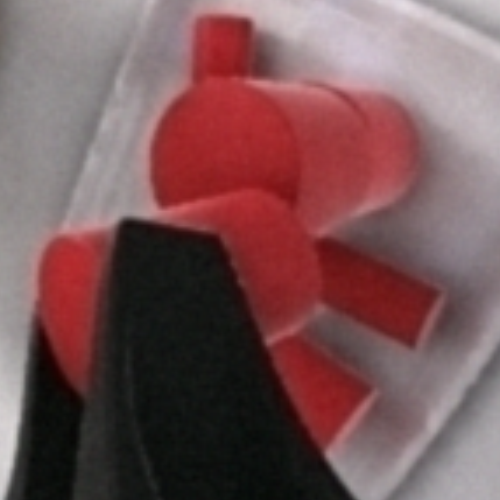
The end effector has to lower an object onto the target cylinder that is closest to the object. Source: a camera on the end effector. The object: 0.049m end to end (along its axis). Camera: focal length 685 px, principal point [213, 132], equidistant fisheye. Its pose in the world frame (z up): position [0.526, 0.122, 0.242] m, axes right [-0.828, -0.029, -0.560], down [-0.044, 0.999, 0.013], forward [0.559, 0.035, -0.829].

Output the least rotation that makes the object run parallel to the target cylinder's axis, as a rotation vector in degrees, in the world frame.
[7, -13, 0]

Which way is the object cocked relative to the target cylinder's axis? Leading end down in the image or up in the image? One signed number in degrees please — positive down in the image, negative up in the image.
-3

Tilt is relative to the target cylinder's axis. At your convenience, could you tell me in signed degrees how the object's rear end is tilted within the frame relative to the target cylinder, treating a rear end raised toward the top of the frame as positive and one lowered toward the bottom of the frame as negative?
-3°

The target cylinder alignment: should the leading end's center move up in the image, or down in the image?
up

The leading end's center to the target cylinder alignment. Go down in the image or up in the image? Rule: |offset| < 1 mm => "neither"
up

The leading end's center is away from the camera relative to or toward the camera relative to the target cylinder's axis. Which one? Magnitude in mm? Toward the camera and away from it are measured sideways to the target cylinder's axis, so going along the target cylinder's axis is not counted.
toward, 10.1 mm

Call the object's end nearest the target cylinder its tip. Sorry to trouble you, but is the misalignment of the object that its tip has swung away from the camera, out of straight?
No

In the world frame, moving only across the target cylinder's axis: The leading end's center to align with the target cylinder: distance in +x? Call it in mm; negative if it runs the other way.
16.6

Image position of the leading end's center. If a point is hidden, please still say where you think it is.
[262, 263]

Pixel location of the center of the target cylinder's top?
[218, 168]

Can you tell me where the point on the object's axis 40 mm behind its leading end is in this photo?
[120, 312]

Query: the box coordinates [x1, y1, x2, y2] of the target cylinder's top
[148, 77, 298, 258]

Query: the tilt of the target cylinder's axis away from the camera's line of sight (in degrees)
34 deg

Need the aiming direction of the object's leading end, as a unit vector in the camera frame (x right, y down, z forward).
[0.74, -0.12, 0.67]

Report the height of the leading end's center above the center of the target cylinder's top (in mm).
5.4 mm

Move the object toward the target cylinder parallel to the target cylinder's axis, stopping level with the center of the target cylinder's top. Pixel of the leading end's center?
[274, 259]

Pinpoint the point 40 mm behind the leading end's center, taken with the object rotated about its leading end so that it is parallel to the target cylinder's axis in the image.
[153, 299]
